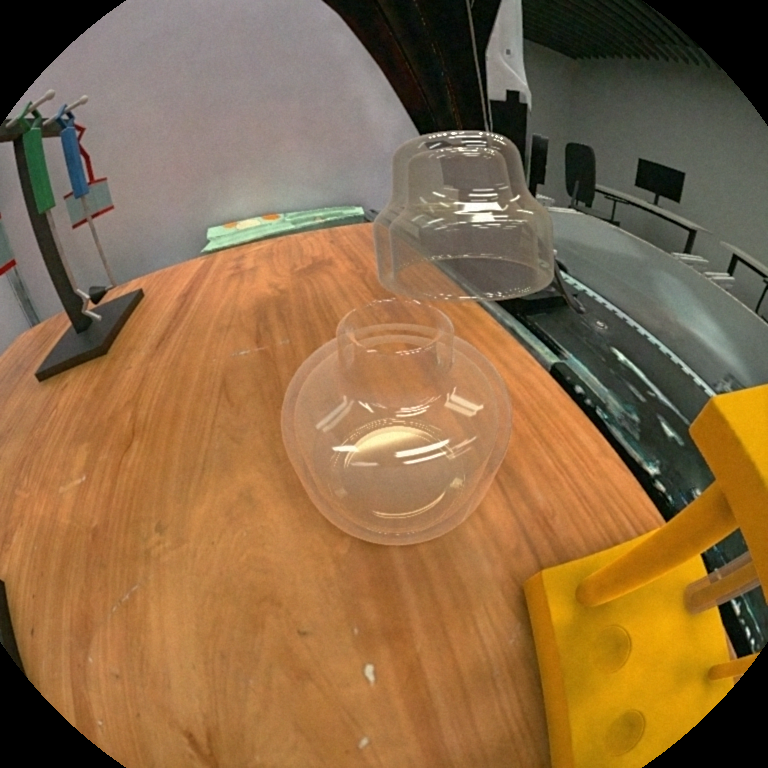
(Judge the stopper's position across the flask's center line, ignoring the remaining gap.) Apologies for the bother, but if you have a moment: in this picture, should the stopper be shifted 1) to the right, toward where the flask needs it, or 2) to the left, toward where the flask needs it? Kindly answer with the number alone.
2
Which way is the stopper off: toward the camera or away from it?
Toward the camera, 2.7 mm.
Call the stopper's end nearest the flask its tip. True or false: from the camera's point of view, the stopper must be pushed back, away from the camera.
True
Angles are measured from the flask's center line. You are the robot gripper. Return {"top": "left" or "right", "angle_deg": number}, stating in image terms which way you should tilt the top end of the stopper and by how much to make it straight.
{"top": "right", "angle_deg": 7}
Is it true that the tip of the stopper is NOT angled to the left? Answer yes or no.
yes
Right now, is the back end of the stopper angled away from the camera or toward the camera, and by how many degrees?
Away from the camera, 8 degrees
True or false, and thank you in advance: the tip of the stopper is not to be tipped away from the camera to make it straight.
False
